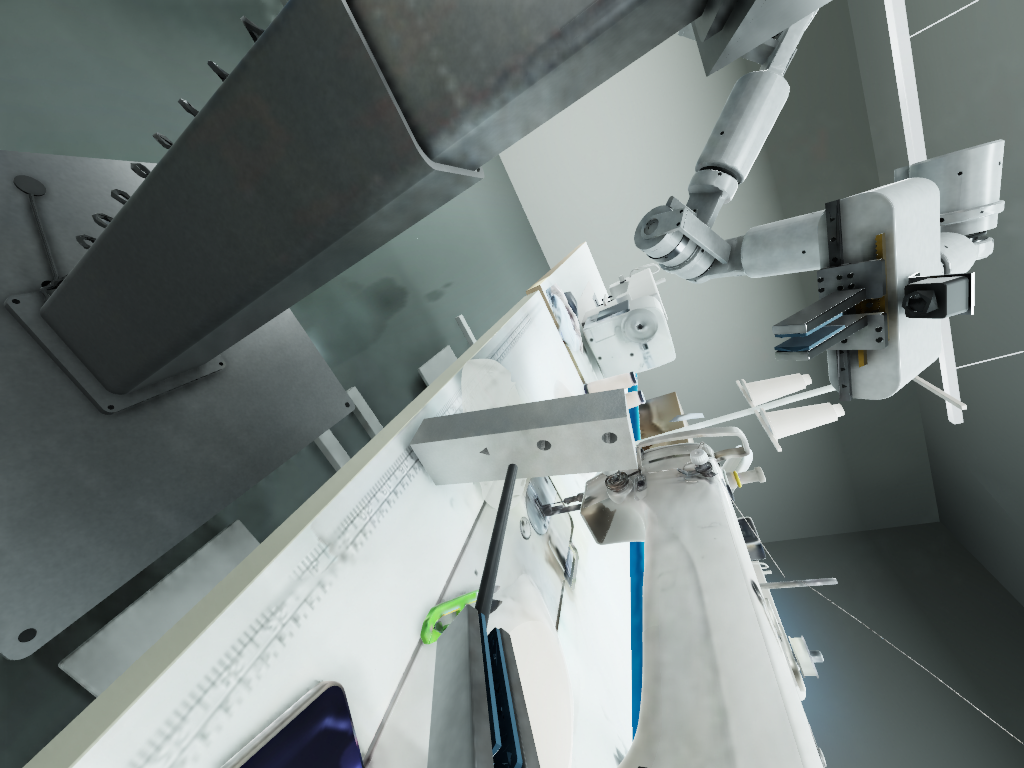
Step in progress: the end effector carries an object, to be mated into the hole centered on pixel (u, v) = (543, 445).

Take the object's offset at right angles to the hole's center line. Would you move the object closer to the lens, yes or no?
Yes

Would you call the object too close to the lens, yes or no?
No

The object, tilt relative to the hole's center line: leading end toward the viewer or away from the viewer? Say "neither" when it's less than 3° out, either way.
Away

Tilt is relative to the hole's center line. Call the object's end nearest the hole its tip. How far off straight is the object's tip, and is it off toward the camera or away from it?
13°, away from the camera

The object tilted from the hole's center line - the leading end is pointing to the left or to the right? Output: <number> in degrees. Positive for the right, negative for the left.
-1
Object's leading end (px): [512, 467]
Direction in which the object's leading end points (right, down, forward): [0.13, -0.38, 0.92]
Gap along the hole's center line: 22.3 mm
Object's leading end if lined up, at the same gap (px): [540, 467]
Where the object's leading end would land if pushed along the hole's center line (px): [518, 445]
